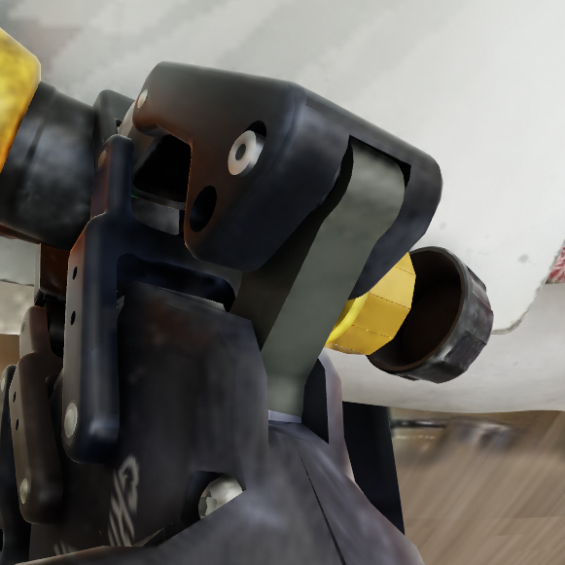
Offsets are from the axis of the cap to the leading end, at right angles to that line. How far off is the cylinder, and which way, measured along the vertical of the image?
4.3 mm toward the bottom

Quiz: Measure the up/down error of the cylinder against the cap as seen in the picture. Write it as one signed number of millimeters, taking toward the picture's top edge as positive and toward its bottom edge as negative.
-4.3 mm

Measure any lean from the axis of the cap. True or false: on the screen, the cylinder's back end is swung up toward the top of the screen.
False

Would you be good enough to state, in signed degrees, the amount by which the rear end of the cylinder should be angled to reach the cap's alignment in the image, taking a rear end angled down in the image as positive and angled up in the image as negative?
-7°

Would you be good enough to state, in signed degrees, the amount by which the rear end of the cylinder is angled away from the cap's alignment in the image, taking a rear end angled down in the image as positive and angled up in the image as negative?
+7°

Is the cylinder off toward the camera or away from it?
away

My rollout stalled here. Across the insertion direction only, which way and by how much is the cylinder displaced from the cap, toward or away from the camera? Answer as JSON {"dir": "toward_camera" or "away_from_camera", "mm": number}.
{"dir": "away_from_camera", "mm": 7.6}

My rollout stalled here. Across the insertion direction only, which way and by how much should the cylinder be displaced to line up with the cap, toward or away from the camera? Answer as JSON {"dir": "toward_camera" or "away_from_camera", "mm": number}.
{"dir": "toward_camera", "mm": 7.6}
